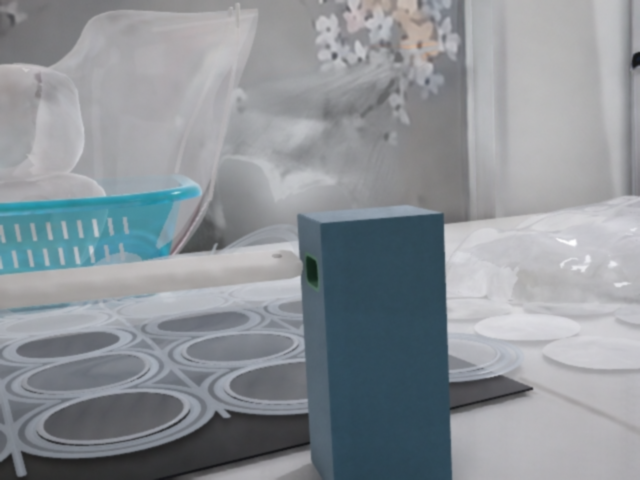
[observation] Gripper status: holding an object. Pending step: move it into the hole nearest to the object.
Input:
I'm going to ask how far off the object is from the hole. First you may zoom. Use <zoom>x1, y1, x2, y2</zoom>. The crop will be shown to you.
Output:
<zoom>140, 180, 320, 360</zoom>
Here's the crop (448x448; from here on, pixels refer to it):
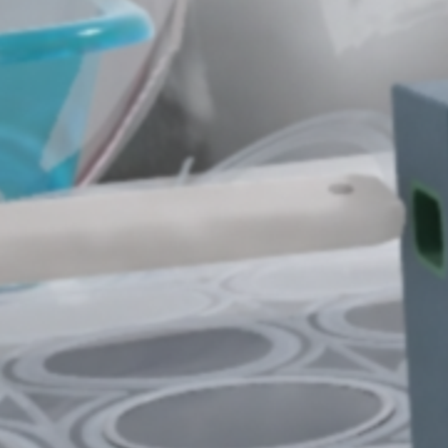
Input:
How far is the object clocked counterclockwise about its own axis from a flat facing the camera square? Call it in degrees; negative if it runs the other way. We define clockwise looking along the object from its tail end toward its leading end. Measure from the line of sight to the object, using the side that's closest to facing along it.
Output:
-25
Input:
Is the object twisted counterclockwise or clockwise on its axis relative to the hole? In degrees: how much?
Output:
15 degrees clockwise
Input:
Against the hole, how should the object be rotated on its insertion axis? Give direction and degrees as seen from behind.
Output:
Anticlockwise 15°
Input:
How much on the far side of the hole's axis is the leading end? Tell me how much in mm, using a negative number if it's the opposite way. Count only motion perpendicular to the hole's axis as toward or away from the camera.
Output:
+1
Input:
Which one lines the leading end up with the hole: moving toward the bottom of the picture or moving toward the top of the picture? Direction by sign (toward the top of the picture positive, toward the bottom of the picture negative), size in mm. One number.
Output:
-3
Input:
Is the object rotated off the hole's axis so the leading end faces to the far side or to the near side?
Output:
far side
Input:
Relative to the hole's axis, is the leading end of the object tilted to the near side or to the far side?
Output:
far side
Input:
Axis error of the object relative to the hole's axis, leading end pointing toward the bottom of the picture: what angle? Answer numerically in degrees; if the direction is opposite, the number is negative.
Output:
0
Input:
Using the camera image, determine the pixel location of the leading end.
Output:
[394, 205]
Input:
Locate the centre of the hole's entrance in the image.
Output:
[427, 227]
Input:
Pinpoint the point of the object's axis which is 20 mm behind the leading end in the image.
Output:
[234, 221]
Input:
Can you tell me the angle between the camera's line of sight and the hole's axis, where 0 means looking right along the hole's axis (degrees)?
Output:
77
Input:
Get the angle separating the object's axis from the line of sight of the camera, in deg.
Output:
70
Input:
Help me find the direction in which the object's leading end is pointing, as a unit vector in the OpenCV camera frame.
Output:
[0.92, -0.08, 0.38]
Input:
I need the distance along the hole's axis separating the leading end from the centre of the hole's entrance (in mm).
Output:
3
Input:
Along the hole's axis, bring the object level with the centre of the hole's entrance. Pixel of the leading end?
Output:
[422, 203]
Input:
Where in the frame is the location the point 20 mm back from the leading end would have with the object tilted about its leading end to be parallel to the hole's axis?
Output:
[228, 221]
